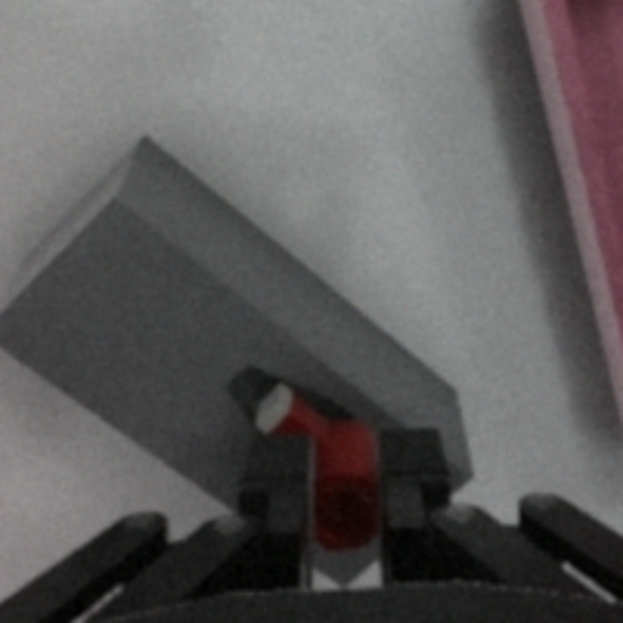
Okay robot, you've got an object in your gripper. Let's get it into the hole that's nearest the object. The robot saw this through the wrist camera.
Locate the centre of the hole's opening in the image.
(290, 417)
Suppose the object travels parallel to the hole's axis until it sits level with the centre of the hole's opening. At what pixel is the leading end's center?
(322, 419)
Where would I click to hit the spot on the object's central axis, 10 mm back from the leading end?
(320, 475)
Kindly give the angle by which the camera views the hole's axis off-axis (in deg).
37.0
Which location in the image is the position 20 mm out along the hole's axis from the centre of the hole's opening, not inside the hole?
(285, 510)
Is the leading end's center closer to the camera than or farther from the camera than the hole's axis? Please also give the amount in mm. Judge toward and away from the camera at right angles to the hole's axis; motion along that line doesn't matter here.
0.4 mm farther
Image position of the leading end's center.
(321, 438)
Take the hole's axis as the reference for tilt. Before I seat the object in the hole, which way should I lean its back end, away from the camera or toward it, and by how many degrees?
Away from the camera, by 8.2 degrees.
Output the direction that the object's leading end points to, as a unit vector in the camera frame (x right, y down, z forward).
[-0.08, -0.19, 0.98]
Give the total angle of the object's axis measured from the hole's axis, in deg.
8.3
